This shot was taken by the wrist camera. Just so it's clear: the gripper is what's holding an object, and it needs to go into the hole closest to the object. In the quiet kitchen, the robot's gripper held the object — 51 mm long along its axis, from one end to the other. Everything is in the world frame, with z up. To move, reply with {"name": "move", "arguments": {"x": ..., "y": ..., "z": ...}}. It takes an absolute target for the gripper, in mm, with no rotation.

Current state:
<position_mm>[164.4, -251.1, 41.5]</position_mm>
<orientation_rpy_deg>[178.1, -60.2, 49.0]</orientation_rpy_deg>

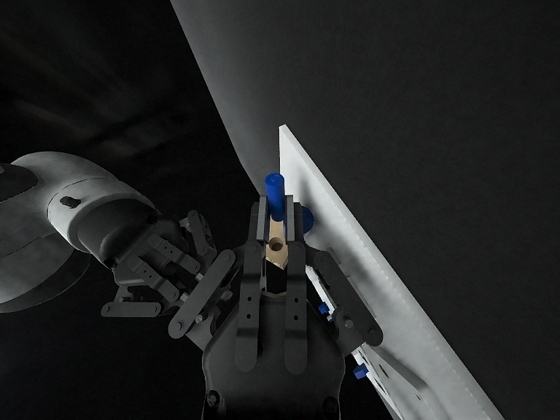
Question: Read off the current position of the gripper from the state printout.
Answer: [164.4, -251.1, 41.5]
